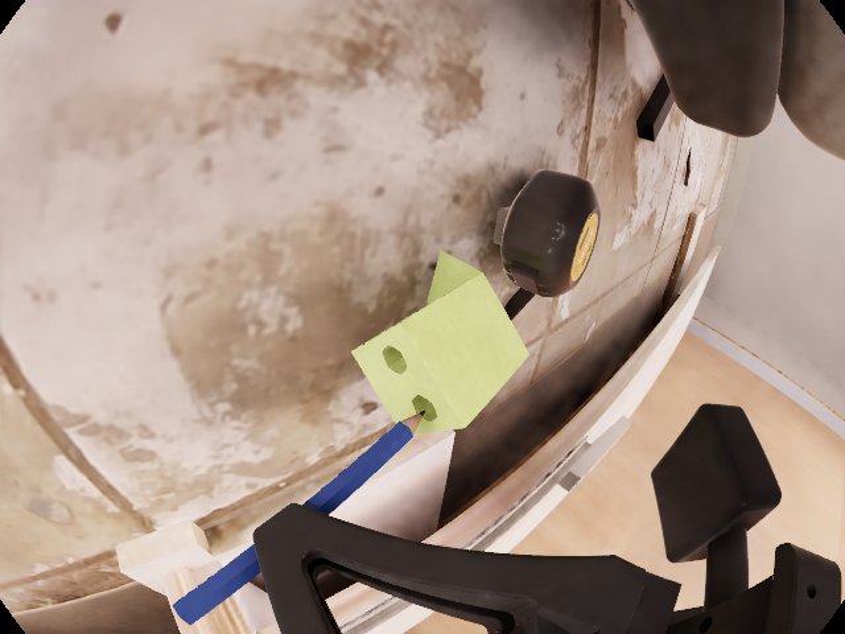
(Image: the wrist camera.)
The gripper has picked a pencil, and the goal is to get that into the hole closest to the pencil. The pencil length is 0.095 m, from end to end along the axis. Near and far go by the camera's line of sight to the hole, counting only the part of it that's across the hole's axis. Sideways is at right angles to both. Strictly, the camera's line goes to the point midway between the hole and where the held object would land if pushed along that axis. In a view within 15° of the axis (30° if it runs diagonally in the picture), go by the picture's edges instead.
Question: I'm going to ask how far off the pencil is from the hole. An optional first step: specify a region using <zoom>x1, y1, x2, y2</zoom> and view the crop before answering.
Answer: <zoom>340, 360, 480, 500</zoom>
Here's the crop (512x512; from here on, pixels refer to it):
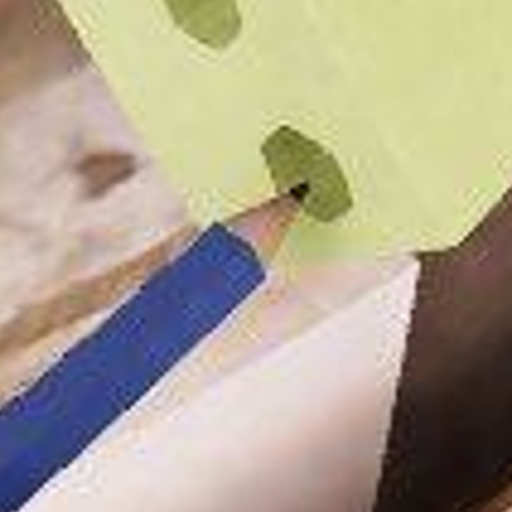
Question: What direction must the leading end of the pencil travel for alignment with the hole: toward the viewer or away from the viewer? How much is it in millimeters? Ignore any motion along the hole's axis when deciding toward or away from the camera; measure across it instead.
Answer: Away, 2.8 mm
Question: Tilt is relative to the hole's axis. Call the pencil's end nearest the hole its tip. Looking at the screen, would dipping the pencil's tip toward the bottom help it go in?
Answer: Yes
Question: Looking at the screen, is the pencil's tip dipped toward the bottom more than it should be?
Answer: No
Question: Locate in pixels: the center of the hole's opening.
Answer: [306, 175]
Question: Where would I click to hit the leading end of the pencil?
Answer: [310, 182]
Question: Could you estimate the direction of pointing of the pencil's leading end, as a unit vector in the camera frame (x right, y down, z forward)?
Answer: [0.60, -0.41, 0.68]
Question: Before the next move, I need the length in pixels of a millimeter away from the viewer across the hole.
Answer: 6.0
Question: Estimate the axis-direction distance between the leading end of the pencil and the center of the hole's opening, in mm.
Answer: 2.0 mm
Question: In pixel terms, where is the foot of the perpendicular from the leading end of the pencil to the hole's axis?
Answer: [292, 187]
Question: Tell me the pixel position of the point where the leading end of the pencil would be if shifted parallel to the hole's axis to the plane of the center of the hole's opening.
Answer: [324, 170]
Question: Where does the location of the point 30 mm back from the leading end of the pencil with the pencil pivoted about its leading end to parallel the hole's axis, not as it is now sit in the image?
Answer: [69, 390]
